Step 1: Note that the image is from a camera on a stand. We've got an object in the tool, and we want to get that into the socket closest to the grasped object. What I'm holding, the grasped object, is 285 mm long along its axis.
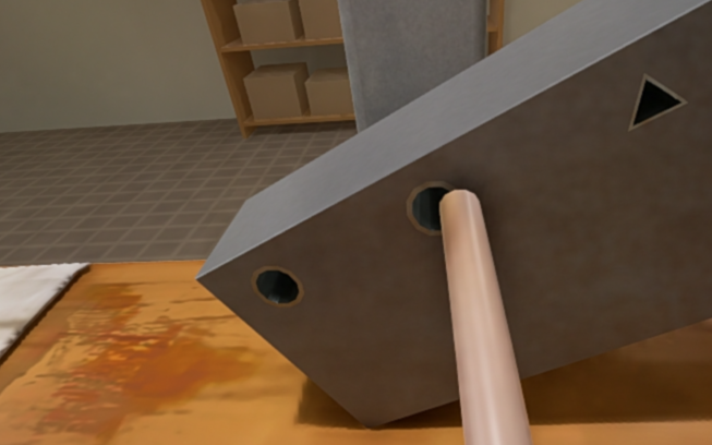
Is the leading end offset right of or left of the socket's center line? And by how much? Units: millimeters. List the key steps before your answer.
Leading end at (459, 205), socket at (436, 209)
Gap along the axis ≈ 2.7 mm
Pushed straight in, it lands at (458, 198)
Its miss has a component of 23.1 px right
Scale that way ≈ 4.53 px/mm
Offset = 23.1 / 4.53 = 5.1 mm
=> Right, 5.1 mm
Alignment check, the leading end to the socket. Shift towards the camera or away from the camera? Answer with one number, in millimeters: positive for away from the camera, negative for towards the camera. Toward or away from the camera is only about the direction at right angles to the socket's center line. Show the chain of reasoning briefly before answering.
Leading end at (459, 205), socket at (436, 209)
Gap along the axis ≈ 2.7 mm
Pushed straight in, it lands at (458, 198)
Its miss has a component of 8.8 px towards the camera
Scale that way ≈ 3.82 px/mm
Offset = 8.8 / 3.82 = 2.3 mm
=> 2.3
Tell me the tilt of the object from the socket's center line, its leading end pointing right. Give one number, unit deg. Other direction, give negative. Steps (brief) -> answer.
Leading end at (459, 205)
30 mm back along its center line: (477, 321)
If it were straight, that would be at (474, 307)
The difference has a component of 3.0 px right
At about 6.41 px/mm, that's 3.0 / 6.41 = 0.5 mm
Its rear end leans asin(0.5 / 30) = 1° that way, so its leading end points left
=> -1
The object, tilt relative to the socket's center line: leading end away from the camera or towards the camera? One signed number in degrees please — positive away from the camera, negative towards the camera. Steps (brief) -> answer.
If it were straight, the object would be seen about 32° from end-on
It's seen about 39° from end-on
Its rear end leans 39 - 32 = 7° away from the camera, so its leading end points towards the camera
=> -7
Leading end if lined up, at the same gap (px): (436, 216)
